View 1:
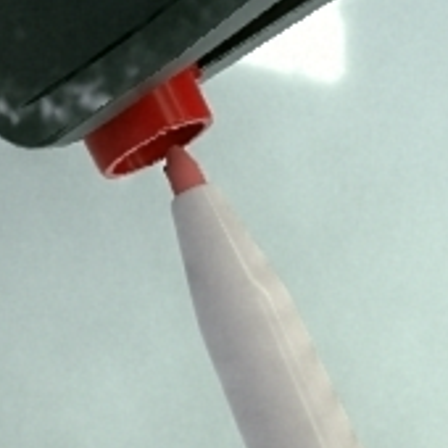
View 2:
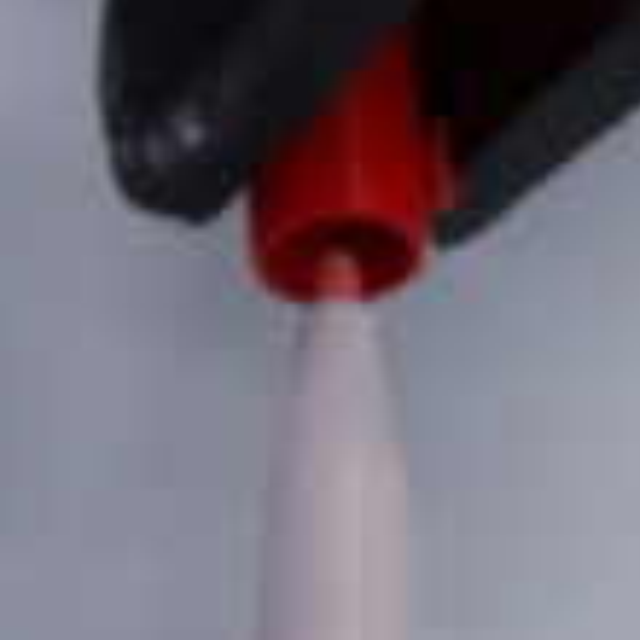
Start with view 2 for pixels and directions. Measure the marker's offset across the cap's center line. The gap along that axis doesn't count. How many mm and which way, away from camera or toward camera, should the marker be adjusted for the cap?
2.2 mm away from the camera.
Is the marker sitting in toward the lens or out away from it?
in
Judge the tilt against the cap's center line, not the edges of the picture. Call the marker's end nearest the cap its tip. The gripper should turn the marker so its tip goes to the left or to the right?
So the tip goes to the left.
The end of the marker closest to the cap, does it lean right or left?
It leans right.
